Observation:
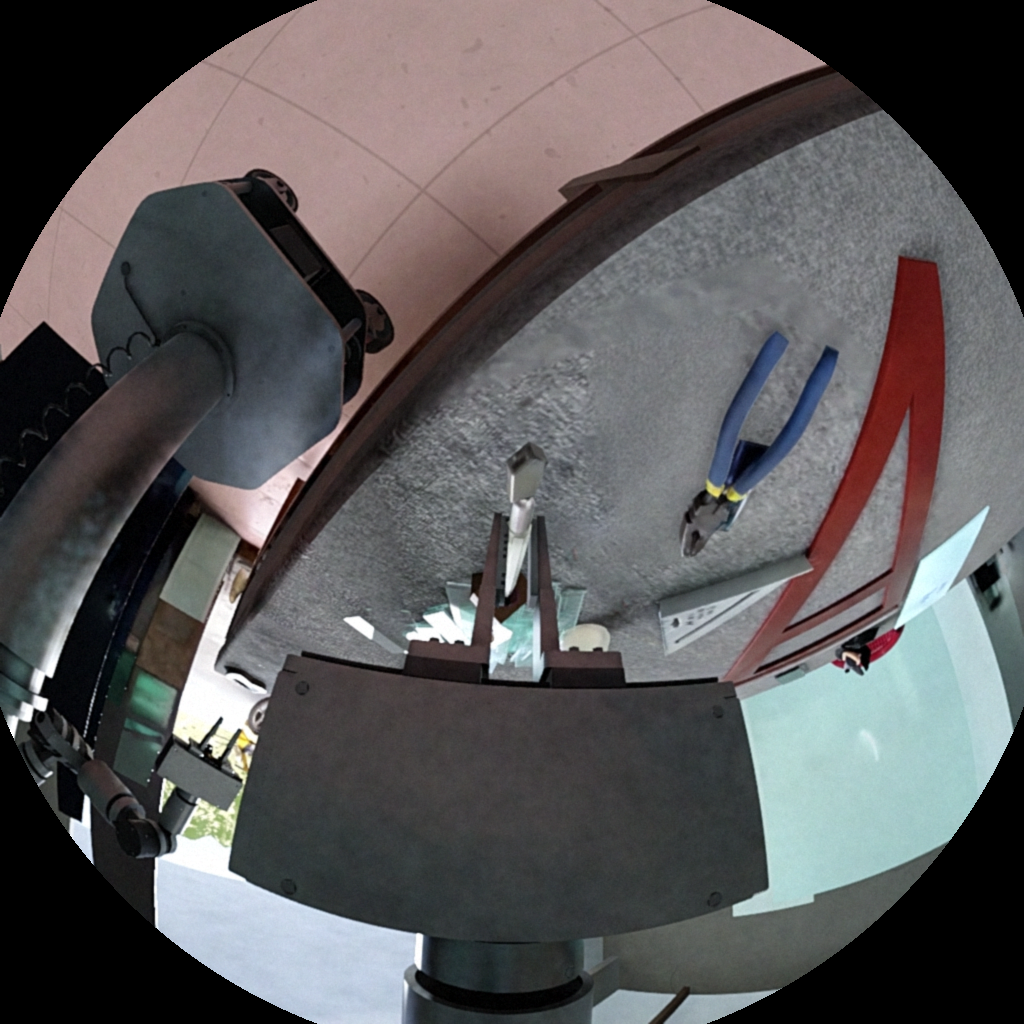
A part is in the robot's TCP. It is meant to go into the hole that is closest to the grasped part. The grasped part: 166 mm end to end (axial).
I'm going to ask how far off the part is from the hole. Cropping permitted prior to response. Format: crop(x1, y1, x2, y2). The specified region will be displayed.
crop(440, 550, 540, 650)
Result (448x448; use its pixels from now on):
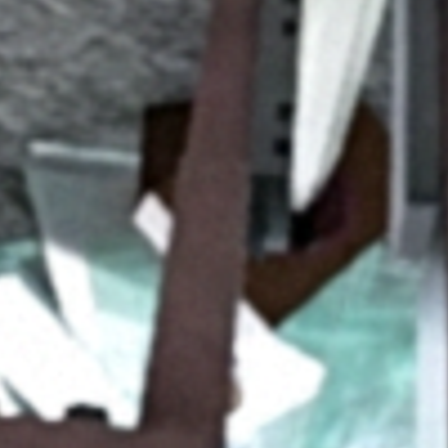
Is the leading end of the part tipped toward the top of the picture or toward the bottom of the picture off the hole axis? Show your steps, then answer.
Leading end at [294, 190]
50 mm back along its center line: [315, 89]
If it were straight, that would be at [346, 149]
The difference has a component of 59.6 px toward the top of the picture
At about 7.46 px/mm, that's 59.6 / 7.46 = 8.0 mm
Its rear end leans asin(8.0 / 50) = 9° that way, so its leading end points toward the bottom of the picture
Answer: Down
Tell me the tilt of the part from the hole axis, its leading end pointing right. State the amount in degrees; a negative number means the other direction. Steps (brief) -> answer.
Leading end at [294, 190]
50 mm back along its center line: [315, 89]
If it were straight, that would be at [346, 149]
The difference has a component of 30.3 px left
At about 7.49 px/mm, that's 30.3 / 7.49 = 4.0 mm
Its rear end leans asin(4.0 / 50) = 5° that way, so its leading end points right
Answer: 5
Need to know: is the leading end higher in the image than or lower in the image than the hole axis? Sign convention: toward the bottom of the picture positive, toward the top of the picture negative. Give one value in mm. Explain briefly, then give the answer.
Leading end at [294, 190], hole at [301, 203]
Gap along the axis ≈ 1.4 mm
Pushed straight in, it lands at [292, 191]
Its miss has a component of 12.7 px toward the top of the picture
Scale that way ≈ 6.14 px/mm
Offset = 12.7 / 6.14 = 2.1 mm
Answer: -2.1
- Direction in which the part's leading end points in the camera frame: [-0.07, 0.46, 0.88]
